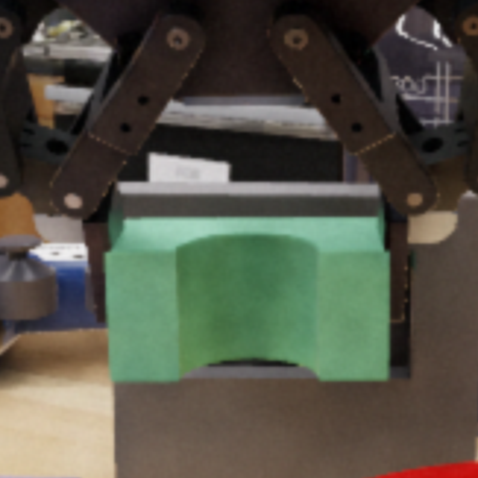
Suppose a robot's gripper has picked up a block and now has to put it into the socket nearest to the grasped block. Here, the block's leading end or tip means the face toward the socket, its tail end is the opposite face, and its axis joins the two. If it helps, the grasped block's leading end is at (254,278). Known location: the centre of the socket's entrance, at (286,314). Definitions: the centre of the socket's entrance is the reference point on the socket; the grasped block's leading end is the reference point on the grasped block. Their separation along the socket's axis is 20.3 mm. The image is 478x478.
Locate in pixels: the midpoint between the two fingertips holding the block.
(251,323)

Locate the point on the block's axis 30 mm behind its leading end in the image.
(249,310)

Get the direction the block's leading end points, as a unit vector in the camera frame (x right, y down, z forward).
[0.00, -0.23, 0.97]

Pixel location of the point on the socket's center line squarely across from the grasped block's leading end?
(284,334)

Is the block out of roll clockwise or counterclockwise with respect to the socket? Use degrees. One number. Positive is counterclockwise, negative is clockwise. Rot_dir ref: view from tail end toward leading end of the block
1

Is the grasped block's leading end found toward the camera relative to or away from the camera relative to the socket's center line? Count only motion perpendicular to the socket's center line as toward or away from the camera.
toward
